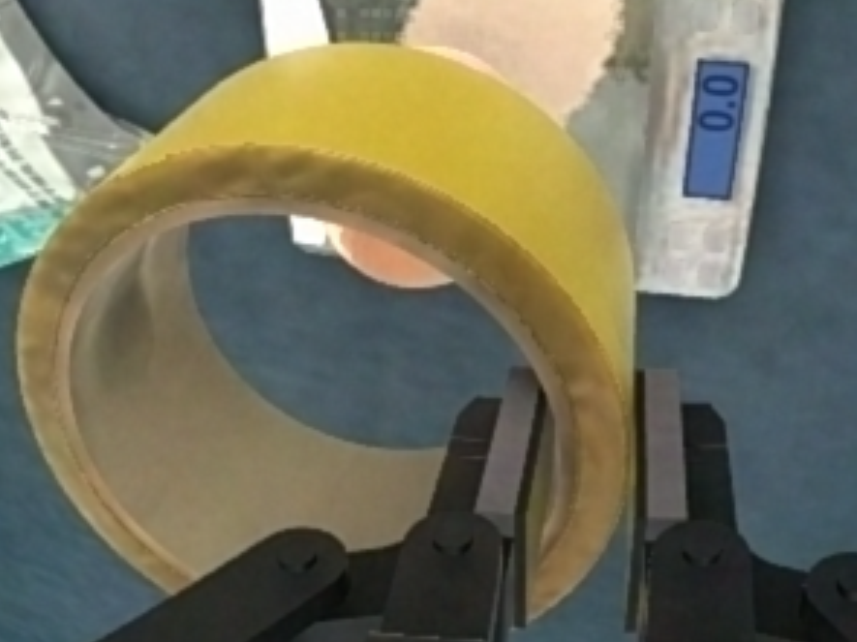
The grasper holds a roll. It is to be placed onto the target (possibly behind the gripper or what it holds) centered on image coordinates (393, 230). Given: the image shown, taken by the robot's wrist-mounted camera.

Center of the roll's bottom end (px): (376, 288)
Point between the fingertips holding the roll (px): (591, 442)
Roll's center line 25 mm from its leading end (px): (343, 355)
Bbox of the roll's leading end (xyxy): [141, 42, 634, 486]
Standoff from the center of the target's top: 15.0 mm
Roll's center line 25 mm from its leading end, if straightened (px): (335, 376)
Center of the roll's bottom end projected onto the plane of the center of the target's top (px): (397, 242)

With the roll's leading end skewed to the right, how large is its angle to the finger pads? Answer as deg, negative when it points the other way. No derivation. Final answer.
0

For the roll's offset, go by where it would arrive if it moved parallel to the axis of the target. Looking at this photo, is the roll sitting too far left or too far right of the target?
It's sitting too far right.

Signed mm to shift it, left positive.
1.8 mm

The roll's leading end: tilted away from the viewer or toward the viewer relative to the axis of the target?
Away

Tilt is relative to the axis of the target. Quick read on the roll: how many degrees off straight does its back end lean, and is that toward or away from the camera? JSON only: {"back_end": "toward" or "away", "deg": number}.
{"back_end": "toward", "deg": 13}
